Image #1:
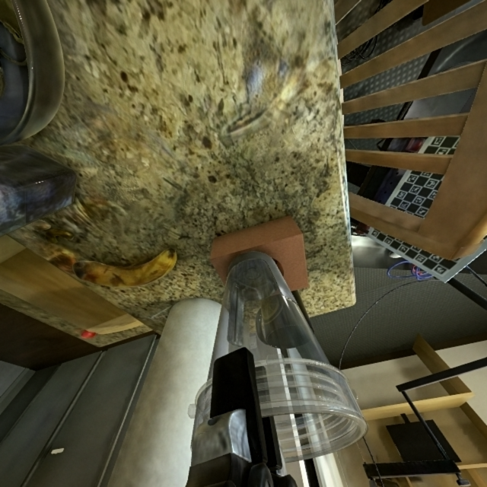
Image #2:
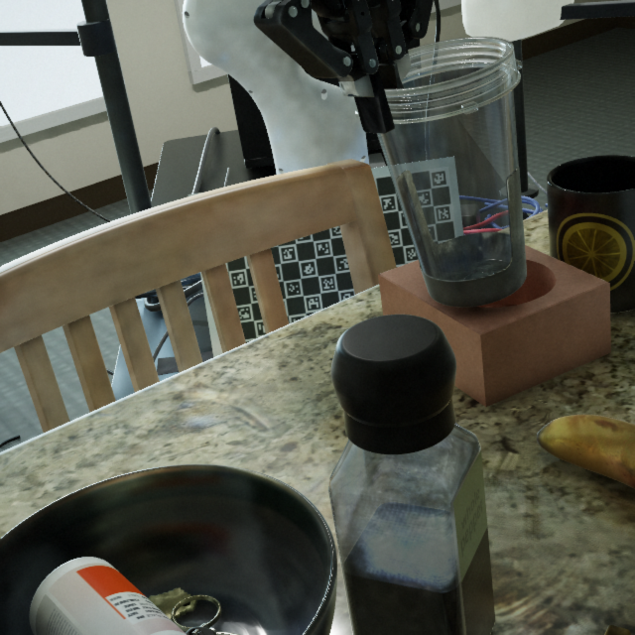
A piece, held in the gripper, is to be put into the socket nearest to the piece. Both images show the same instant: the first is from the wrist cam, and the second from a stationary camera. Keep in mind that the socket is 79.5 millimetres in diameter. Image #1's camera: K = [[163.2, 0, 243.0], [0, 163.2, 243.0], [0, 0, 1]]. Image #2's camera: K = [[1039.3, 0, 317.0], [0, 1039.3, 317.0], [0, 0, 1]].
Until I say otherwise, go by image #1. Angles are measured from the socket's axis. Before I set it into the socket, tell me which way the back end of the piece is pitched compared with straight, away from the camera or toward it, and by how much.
Toward the camera by 6°
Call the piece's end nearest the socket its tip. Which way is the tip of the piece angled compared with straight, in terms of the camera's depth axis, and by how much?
Away from the camera, 6°
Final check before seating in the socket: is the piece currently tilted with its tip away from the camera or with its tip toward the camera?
It is tilted with its tip 6° away from the camera.
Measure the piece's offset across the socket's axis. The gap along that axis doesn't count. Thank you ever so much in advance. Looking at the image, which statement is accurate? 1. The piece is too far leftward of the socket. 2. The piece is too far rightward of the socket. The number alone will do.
1
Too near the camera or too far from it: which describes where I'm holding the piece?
Too near the camera.
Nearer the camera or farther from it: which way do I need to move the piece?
Farther from it.
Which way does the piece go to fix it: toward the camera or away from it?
Away from the camera, 19.0 mm.
